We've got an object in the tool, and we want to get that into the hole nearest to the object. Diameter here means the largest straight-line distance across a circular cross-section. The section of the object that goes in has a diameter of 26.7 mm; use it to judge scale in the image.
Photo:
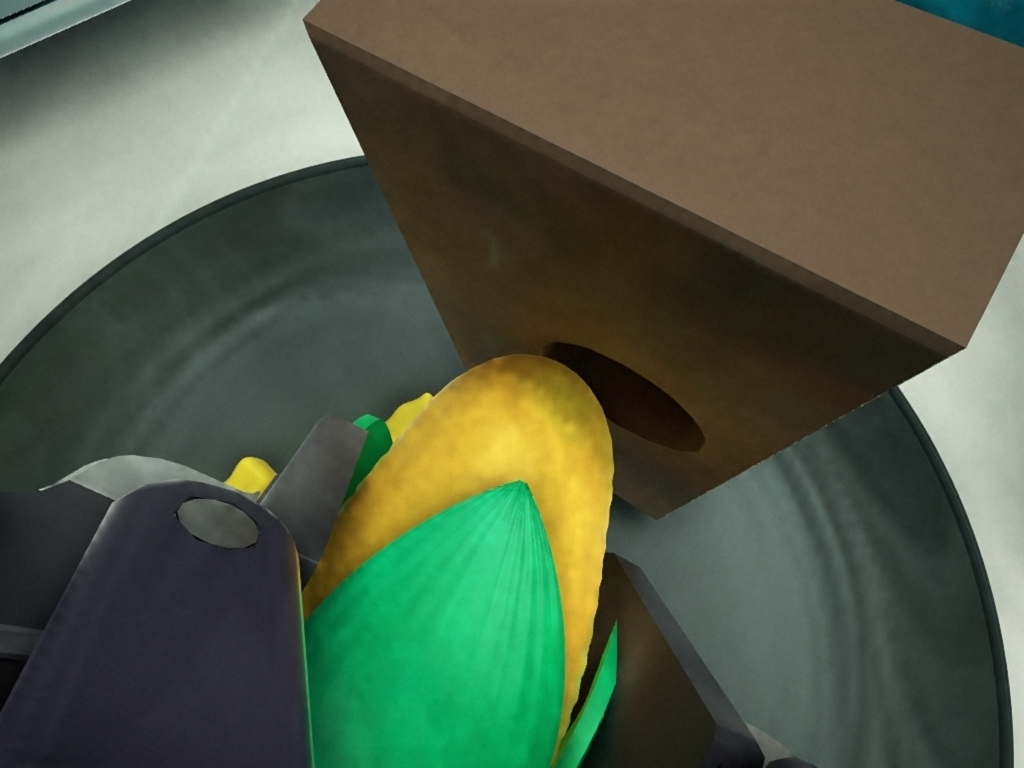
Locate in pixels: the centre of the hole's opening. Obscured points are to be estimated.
[619, 398]
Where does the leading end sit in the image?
[552, 363]
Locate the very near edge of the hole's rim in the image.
[642, 375]
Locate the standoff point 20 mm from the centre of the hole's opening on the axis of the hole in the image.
[545, 513]
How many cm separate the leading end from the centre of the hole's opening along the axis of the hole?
0.13 cm
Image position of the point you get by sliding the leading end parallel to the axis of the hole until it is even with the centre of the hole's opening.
[557, 356]
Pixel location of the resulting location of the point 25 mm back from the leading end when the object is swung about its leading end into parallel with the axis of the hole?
[455, 506]
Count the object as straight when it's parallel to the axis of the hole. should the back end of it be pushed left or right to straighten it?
left
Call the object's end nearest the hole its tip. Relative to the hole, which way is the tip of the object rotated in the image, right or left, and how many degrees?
Left, 12 degrees
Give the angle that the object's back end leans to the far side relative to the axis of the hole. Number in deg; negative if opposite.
-1
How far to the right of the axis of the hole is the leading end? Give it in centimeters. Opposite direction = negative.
-1.11
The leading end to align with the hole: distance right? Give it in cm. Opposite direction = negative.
1.11
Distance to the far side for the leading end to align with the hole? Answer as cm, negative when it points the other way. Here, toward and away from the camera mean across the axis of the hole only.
0.09
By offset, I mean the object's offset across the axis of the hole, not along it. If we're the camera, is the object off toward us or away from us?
toward us
